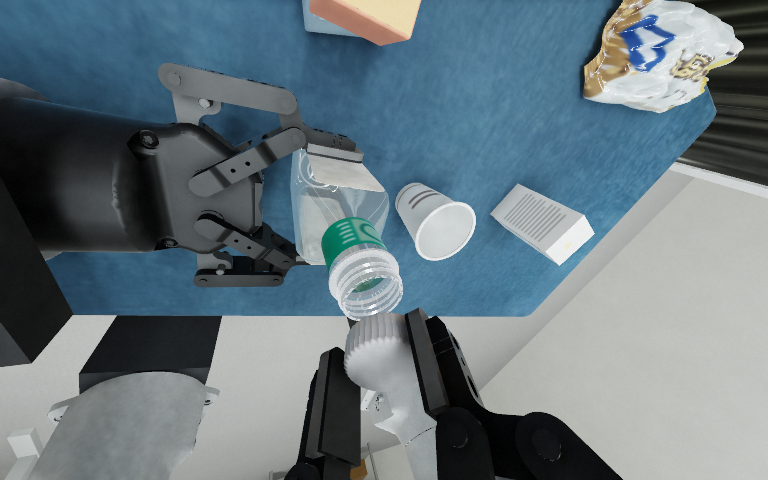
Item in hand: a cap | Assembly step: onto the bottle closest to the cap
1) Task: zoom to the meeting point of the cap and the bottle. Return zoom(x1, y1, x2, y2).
zoom(280, 220, 450, 390)
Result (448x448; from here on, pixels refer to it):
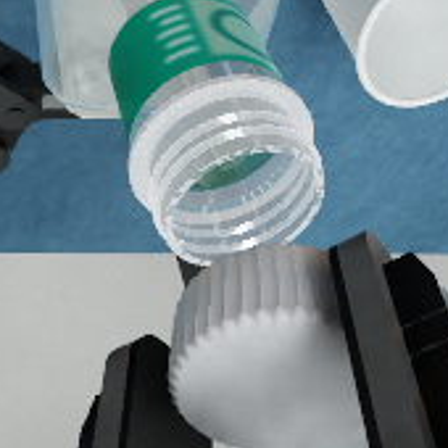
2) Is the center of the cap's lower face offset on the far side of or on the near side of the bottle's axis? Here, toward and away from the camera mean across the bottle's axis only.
Far side
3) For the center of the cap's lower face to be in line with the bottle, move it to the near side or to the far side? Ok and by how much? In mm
Near side, 14.7 mm
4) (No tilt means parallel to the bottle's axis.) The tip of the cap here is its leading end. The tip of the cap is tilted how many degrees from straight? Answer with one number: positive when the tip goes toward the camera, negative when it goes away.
-11°
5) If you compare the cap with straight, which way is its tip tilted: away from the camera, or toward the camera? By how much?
Away from the camera, 11 degrees
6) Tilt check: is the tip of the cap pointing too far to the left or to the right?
right
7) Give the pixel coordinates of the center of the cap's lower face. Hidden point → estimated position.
[278, 317]
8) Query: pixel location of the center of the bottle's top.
[247, 209]
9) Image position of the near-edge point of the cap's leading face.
[254, 243]
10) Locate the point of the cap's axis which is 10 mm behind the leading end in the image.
[281, 369]
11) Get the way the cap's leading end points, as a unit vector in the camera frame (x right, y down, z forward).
[-0.04, -0.47, 0.88]
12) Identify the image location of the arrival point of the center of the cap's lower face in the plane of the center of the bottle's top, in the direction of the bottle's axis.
[255, 258]
